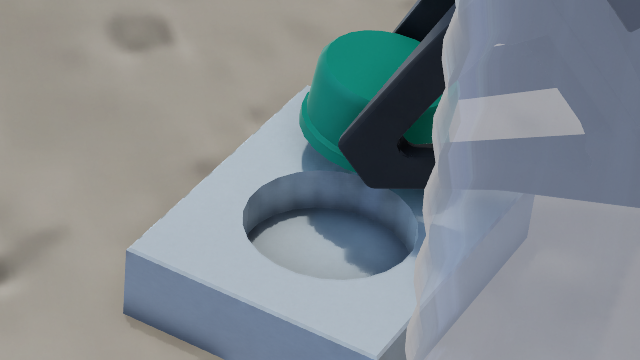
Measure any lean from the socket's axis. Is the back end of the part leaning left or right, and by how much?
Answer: Right, 8°

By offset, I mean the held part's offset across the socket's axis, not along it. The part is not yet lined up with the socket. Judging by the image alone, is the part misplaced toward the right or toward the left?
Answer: Toward the right

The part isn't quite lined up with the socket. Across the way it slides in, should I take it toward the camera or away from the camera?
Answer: toward

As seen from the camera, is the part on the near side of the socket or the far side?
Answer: far

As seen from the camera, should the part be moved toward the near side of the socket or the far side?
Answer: near
